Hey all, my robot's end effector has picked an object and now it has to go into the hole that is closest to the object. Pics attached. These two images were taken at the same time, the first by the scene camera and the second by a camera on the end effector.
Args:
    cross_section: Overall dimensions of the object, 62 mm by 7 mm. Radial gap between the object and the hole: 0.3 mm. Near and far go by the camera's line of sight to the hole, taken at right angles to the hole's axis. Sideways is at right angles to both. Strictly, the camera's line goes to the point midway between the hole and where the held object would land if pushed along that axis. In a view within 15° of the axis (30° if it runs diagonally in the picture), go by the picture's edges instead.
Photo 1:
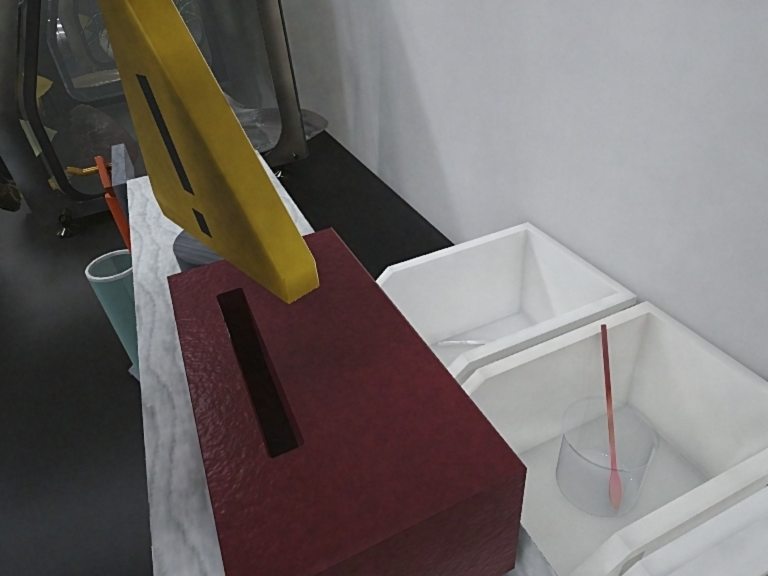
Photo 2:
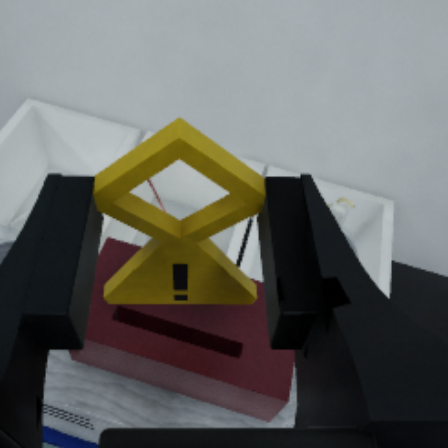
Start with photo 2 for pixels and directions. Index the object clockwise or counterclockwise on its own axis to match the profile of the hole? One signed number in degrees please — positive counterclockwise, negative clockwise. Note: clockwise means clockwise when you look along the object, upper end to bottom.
-16
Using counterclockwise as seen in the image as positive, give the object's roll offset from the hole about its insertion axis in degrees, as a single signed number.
16
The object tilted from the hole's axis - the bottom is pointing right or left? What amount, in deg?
Right, 3°
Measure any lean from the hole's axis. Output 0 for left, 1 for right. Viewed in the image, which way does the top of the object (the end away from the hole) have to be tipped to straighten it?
1
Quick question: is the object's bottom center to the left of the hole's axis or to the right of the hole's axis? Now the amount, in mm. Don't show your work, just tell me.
Left, 0.5 mm
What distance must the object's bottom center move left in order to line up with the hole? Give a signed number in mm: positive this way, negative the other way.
-0.5
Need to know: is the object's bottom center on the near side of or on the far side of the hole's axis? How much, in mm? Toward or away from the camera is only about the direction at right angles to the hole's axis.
Far side, 2.7 mm
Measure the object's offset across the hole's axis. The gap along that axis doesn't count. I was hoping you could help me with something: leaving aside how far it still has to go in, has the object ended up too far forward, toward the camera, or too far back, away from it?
back
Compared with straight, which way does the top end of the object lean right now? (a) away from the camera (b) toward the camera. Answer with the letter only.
b
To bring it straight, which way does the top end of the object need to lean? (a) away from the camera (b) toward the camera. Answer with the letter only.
a
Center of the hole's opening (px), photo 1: [252, 356]
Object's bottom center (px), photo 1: [229, 246]
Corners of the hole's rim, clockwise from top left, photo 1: [215, 295], [241, 287], [305, 444], [269, 459]
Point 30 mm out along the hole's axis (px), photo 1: [218, 253]
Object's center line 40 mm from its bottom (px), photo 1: [150, 44]
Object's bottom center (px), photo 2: [180, 296]
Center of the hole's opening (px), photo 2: [177, 331]
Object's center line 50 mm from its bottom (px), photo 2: [180, 234]
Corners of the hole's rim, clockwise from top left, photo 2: [117, 305], [243, 343], [240, 359], [111, 319]
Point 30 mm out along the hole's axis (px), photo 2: [181, 303]
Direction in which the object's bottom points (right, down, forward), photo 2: [-0.03, 0.55, 0.84]
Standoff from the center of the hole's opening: 30.4 mm
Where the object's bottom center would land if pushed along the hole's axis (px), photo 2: [177, 325]
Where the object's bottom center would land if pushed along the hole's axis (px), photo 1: [262, 350]
